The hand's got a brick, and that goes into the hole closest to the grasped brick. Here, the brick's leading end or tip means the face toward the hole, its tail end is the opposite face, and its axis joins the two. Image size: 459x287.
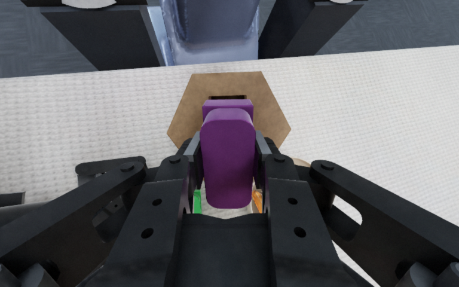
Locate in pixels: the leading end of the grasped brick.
[228, 140]
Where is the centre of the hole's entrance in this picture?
[228, 131]
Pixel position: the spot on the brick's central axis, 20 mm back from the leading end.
[228, 153]
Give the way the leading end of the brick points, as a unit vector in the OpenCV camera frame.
[0.00, -0.45, 0.89]
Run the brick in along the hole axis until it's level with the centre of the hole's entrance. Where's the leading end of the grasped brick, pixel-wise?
[228, 131]
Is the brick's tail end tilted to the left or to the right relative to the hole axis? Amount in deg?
0.3° left
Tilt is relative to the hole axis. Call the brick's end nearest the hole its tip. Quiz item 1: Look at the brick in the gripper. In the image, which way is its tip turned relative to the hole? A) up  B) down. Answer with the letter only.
A
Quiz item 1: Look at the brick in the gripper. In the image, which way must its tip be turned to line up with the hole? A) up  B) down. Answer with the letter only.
B
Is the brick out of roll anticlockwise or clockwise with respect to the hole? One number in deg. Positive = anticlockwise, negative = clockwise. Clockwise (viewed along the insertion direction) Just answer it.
-1.2
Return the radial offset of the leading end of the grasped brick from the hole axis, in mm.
0
